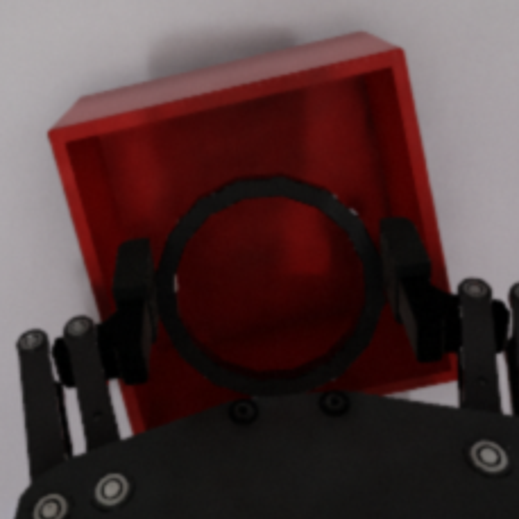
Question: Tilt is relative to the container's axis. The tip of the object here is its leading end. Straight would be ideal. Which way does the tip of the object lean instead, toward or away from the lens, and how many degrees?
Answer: Away from the lens, 5°

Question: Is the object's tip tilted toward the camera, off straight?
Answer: No.

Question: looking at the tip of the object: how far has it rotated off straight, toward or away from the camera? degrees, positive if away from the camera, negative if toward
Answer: +5°

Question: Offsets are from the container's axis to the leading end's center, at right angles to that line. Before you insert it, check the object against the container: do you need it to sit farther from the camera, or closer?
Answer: Closer

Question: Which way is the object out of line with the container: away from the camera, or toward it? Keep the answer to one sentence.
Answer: It is out of line away from the camera.

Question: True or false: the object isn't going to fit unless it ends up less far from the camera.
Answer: True
